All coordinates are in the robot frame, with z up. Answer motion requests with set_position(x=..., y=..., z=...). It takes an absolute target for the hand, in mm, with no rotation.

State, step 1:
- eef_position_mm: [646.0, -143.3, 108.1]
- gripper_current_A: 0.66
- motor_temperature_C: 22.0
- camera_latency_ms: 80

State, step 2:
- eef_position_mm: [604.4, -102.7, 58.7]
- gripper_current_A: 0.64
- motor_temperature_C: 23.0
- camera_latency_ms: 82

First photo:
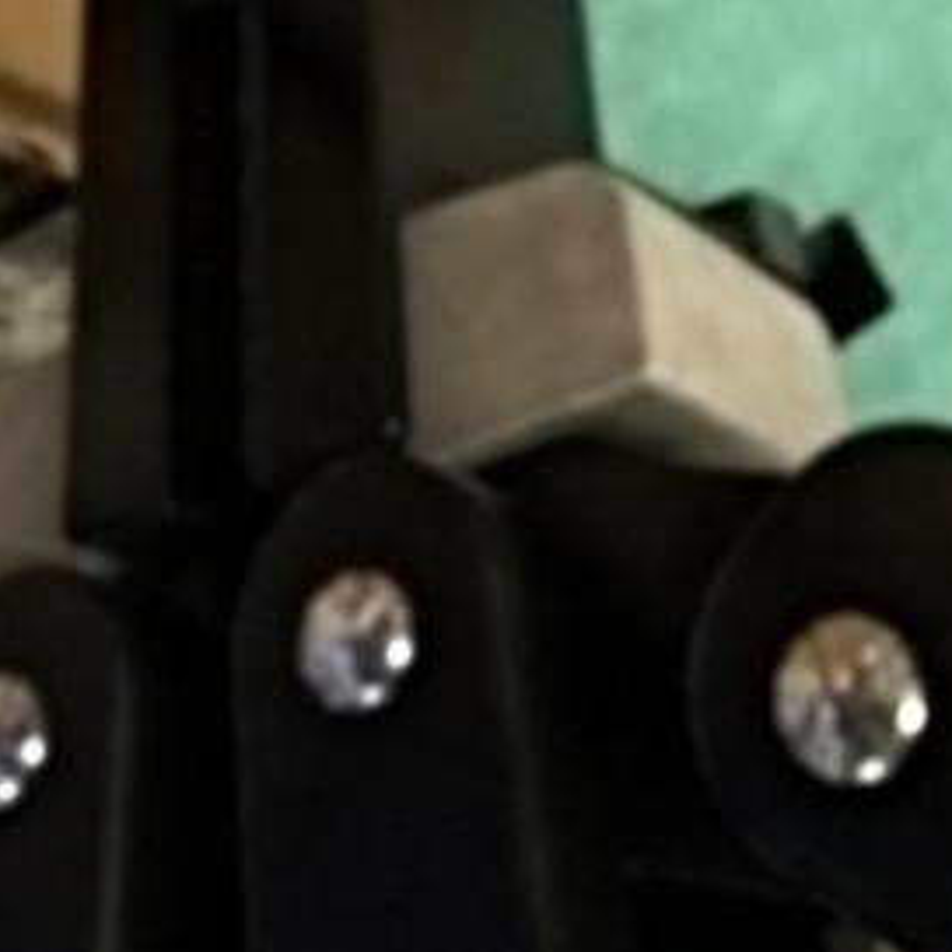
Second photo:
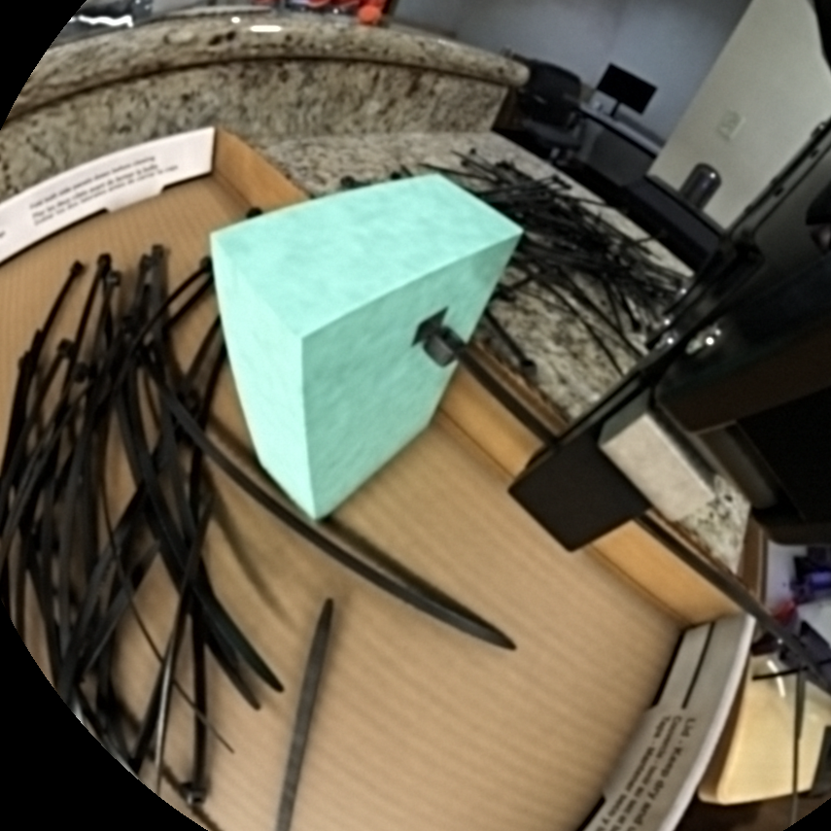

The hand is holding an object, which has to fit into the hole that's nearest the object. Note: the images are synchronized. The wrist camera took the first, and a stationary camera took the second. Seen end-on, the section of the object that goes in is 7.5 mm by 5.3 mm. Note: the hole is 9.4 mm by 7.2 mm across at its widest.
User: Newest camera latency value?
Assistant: 82 ms
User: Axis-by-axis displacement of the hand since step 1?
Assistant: [-41.6, 40.6, -49.4]
